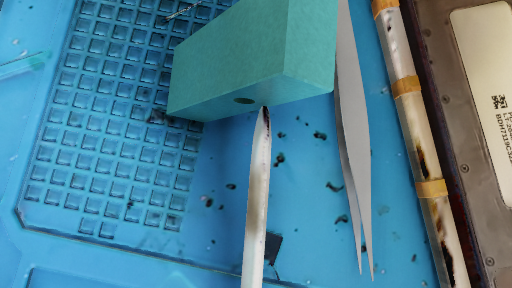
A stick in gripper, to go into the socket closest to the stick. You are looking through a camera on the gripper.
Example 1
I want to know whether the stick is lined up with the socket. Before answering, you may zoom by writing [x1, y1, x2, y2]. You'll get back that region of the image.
[220, 80, 320, 180]
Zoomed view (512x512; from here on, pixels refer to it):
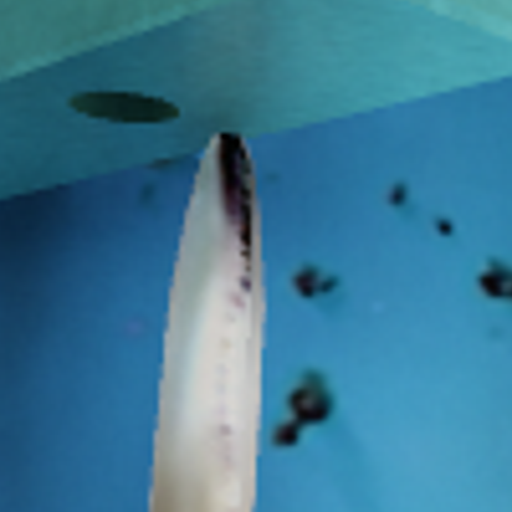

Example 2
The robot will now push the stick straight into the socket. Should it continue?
No. Shift the stick 6.5 mm left and 3.1 mm toward the camera. Then push it straight in.

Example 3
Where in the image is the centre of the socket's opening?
[123, 107]

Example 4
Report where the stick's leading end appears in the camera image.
[229, 137]

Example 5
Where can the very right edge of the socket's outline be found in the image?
[180, 112]

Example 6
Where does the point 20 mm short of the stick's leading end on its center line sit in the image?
[204, 464]

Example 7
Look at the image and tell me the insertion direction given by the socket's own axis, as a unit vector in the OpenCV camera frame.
[0.09, -0.99, 0.14]

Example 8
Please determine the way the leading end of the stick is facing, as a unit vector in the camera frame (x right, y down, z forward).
[0.08, -0.99, 0.14]

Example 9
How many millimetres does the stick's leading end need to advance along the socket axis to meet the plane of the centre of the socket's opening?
0.4 mm

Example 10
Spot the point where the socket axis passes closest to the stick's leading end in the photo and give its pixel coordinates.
[123, 114]

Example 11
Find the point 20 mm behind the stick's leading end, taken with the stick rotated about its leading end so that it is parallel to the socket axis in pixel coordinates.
[201, 464]

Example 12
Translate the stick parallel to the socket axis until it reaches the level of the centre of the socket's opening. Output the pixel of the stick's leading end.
[229, 130]
